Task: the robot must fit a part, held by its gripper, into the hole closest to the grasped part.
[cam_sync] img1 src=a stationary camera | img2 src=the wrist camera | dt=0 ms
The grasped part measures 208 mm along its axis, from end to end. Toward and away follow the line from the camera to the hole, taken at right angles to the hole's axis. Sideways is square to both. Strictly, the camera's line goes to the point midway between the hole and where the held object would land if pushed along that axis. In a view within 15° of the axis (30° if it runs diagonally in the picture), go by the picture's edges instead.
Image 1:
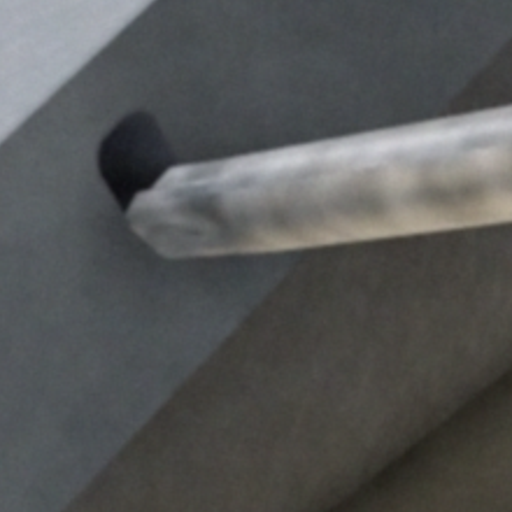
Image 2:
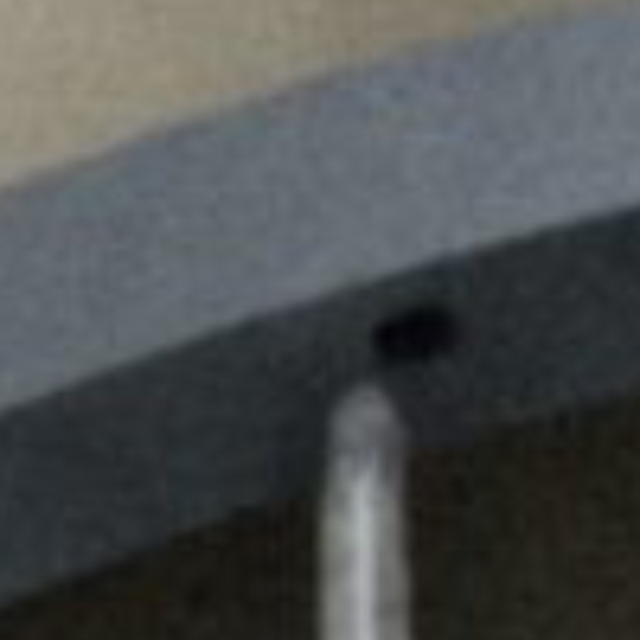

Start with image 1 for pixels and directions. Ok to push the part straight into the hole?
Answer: No. Swing the part's rear end 15.2 deg to the far side, pivoting on its leading end. Shift the part 3.3 mm toward the top of the picture and 3.9 mm to the far side. Then guide it straight in.
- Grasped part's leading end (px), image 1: (134, 218)
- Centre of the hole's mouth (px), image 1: (138, 164)
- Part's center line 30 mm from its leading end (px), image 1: (416, 174)
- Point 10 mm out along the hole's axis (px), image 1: (254, 141)
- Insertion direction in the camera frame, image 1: [-0.57, 0.07, 0.82]
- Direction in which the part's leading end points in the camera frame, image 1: [-0.34, 0.02, 0.94]
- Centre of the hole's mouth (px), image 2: (417, 336)
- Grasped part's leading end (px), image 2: (367, 386)
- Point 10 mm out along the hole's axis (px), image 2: (458, 411)
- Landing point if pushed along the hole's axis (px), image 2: (357, 366)
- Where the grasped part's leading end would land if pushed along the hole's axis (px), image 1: (103, 223)
